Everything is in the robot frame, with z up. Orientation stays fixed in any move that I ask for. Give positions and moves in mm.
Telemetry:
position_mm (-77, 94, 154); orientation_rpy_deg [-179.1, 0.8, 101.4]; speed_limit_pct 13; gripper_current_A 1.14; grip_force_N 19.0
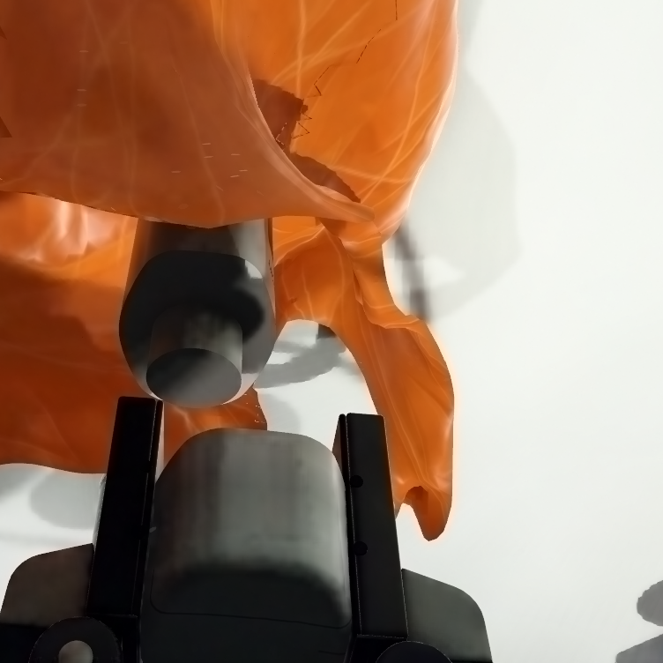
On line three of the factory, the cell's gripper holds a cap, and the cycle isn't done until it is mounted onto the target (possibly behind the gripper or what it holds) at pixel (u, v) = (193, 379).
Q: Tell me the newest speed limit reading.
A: 13%
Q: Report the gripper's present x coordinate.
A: -77
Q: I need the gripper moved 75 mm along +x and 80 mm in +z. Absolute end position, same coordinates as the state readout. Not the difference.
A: (-2, 94, 234)
